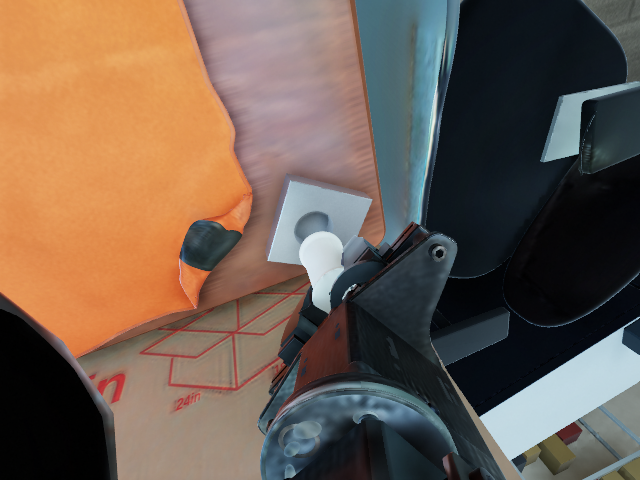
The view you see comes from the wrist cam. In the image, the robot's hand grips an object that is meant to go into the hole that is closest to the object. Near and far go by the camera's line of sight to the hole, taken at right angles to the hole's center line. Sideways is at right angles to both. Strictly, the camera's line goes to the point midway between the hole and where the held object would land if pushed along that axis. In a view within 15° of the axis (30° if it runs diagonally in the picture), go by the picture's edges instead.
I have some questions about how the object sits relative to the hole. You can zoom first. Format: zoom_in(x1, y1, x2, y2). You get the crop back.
zoom_in(270, 190, 390, 310)
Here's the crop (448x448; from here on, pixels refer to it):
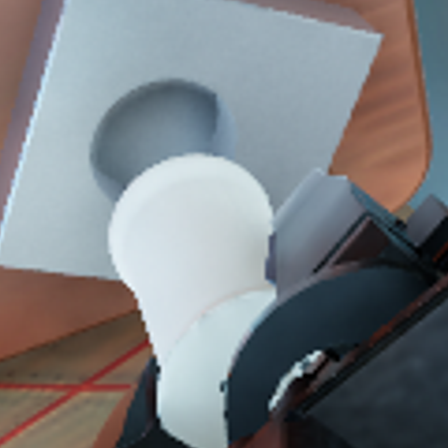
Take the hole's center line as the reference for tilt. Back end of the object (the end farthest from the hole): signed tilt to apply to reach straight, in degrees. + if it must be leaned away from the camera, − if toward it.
7.3°
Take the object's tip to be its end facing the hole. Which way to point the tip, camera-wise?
Toward the camera.
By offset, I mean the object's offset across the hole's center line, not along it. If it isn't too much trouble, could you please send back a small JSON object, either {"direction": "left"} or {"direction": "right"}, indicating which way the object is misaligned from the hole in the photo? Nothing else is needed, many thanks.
{"direction": "left"}
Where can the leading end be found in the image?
(189, 229)
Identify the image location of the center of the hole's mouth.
(164, 149)
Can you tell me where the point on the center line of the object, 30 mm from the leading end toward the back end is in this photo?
(232, 316)
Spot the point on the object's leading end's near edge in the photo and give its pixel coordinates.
(153, 163)
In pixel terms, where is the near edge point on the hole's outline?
(132, 90)
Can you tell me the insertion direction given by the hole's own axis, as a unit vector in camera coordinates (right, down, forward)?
[-0.27, -0.48, 0.83]
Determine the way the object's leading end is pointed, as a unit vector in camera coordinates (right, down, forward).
[-0.21, -0.40, 0.89]
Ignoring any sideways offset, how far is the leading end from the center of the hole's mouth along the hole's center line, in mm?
27.3 mm
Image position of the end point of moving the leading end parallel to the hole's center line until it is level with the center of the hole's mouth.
(151, 157)
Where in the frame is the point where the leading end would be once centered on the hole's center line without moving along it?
(205, 220)
